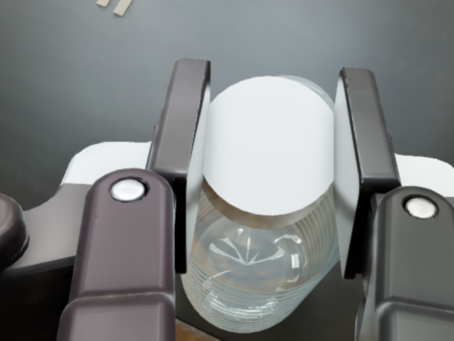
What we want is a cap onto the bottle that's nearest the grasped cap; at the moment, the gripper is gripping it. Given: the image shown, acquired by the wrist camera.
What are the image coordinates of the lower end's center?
(265, 161)
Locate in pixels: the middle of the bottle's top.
(287, 122)
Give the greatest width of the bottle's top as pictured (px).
106
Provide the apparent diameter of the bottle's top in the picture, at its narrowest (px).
98
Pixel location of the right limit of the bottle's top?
(339, 135)
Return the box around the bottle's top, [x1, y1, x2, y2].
[234, 74, 340, 173]
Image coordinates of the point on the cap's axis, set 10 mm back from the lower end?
(269, 145)
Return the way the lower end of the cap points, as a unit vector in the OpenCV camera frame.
[-0.15, 0.45, 0.88]
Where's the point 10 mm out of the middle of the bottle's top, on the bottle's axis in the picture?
(292, 105)
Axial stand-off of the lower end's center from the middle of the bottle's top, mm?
8 mm
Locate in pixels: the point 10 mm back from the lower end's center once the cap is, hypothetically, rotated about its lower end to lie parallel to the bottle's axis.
(269, 145)
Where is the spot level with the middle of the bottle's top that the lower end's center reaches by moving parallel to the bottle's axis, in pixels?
(263, 172)
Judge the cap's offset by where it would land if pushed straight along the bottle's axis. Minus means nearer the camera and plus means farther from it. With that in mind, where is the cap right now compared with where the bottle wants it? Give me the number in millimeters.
-13 mm
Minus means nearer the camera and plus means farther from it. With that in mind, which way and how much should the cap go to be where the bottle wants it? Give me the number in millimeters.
+13 mm
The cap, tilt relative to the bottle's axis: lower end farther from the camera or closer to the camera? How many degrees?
1° farther
